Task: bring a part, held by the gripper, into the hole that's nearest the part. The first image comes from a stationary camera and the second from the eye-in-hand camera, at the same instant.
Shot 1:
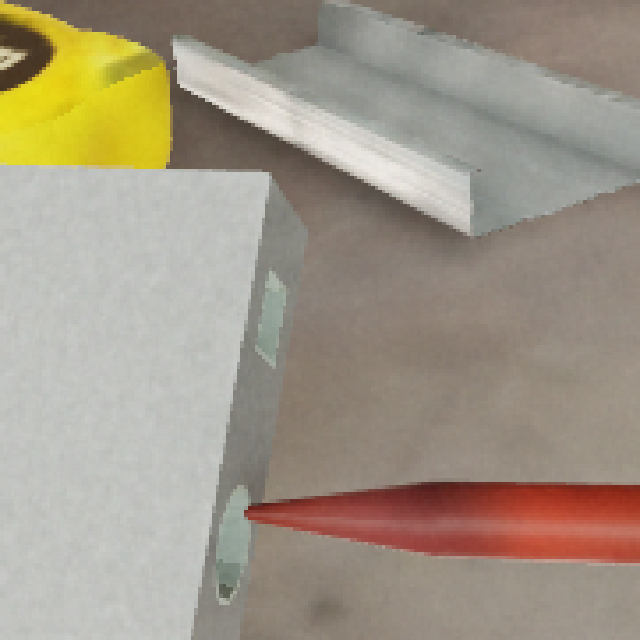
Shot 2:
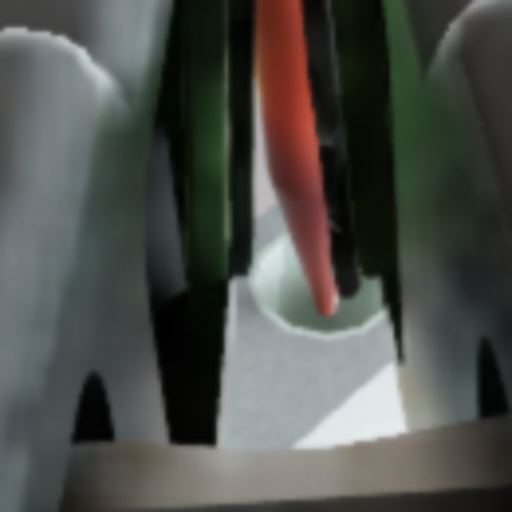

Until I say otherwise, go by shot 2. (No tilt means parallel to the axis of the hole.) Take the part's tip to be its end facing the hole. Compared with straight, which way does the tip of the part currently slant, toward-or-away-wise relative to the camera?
Away from the camera
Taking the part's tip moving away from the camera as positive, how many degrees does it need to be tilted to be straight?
-4.0°
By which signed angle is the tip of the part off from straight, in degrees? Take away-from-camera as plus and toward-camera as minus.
+4.0°
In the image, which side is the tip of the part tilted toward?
Right
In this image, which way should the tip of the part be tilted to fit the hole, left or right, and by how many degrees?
Left, 8.1 degrees
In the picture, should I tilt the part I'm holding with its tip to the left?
Yes
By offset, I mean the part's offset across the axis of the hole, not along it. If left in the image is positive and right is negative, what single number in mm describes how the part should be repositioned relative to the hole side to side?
+1 mm
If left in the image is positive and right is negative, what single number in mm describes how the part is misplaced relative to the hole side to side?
-1 mm
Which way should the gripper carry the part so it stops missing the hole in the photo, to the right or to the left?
It should carry it to the left.
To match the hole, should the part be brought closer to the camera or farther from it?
Farther
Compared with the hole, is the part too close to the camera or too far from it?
Too close
